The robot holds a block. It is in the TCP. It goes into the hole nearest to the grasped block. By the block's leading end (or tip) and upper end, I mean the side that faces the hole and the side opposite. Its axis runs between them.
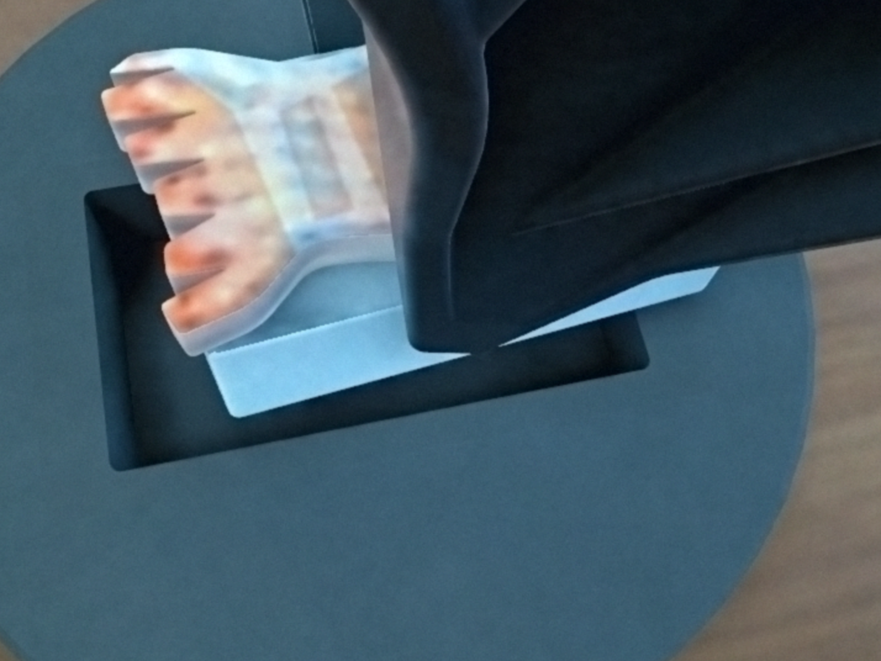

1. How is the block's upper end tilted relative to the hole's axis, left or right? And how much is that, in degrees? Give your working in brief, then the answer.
Leading end at (438, 239)
10 mm back along its center line: (443, 201)
If it were straight, that would be at (441, 202)
The difference has a component of 1.7 px right
At about 7.62 px/mm, that's 1.7 / 7.62 = 0.2 mm
Its upper end leans asin(0.2 / 10) = 1° that way, so its leading end points left
Final answer: 1° right
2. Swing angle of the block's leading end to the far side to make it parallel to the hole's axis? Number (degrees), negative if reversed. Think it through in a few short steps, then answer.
Leading end at (438, 239)
10 mm back along its center line: (443, 201)
If it were straight, that would be at (441, 202)
The difference has a component of 1.3 px to the far side
At about 6.65 px/mm, that's 1.3 / 6.65 = 0.2 mm
Its upper end leans asin(0.2 / 10) = 1° that way, so its leading end points to the near side
Final answer: +1
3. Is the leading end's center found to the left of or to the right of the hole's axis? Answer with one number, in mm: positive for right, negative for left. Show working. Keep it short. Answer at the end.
Leading end at (438, 239), hole at (361, 278)
Gap along the axis ≈ 1.8 mm
Pushed straight in, it lands at (438, 245)
Its miss has a component of 76.0 px right
Scale that way ≈ 7.09 px/mm
Offset = 76.0 / 7.09 = 10.7 mm
Final answer: +10.7
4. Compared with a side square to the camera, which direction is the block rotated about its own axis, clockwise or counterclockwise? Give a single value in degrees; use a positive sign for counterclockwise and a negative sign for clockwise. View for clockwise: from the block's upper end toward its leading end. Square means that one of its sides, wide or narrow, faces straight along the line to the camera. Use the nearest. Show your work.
Across its leading end, its midline runs from (200, 298) to (655, 185)
Square to the camera, that would run from (200, 207) to (674, 270)
So it's rolled about 24° counterclockwise
Final answer: +24
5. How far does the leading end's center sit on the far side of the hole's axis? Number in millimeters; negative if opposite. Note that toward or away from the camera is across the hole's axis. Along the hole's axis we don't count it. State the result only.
+5.3
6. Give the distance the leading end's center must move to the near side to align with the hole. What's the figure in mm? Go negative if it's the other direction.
+5.3
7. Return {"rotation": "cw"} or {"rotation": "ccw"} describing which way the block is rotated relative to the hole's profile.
{"rotation": "ccw"}
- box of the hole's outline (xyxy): [82, 114, 652, 473]
